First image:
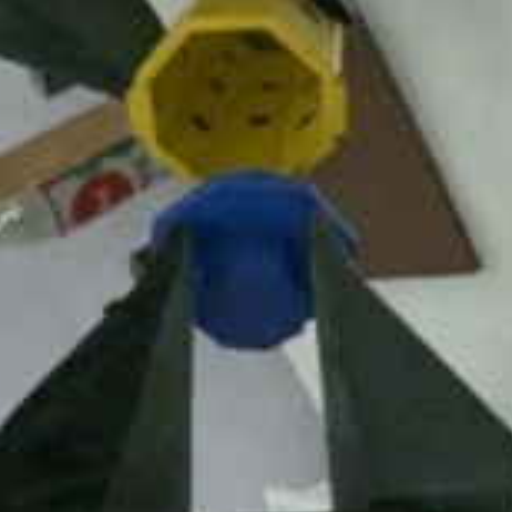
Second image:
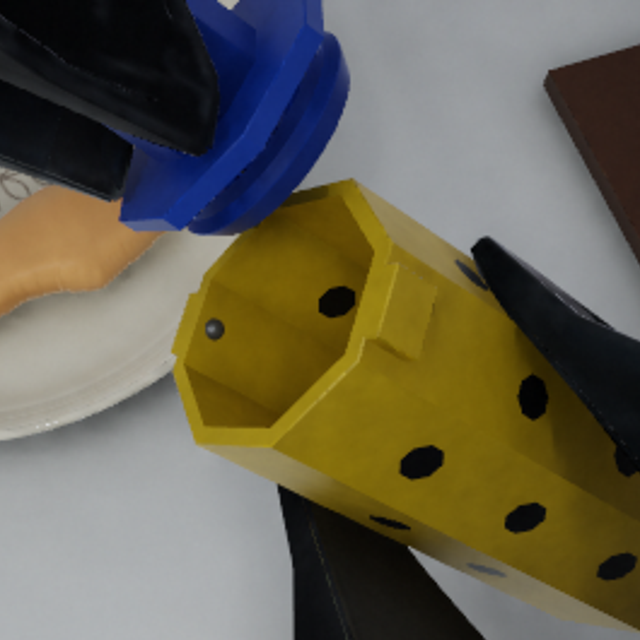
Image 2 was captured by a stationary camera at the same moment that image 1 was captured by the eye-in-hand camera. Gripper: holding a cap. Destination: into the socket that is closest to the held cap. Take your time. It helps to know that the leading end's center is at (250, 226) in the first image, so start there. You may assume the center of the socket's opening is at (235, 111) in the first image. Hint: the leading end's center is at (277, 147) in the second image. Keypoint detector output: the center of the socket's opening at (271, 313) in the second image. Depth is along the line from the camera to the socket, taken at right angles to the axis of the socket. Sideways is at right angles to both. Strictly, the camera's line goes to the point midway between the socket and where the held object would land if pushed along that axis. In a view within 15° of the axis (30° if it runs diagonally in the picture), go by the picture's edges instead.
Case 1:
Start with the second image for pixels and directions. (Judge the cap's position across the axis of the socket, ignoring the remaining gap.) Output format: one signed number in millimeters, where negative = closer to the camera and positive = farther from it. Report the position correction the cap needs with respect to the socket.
-14
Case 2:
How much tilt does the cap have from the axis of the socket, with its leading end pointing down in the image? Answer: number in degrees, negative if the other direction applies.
2
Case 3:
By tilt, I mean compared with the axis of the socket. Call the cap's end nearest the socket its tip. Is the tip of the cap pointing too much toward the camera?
Yes
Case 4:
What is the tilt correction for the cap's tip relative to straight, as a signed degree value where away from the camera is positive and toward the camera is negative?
+9°
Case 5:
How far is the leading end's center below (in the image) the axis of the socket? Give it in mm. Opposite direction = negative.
-23
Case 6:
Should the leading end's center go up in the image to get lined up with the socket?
No
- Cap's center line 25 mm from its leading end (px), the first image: (251, 301)
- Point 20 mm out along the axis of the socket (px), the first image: (221, 151)
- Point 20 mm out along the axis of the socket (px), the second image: (177, 259)
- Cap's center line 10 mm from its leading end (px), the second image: (230, 114)
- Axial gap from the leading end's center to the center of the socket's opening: 7 mm
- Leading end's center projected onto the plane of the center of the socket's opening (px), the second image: (307, 167)
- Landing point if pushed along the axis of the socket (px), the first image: (253, 210)
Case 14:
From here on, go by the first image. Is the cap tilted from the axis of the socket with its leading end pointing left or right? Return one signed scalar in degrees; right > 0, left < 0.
-9
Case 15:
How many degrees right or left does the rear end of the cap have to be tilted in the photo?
9° left.
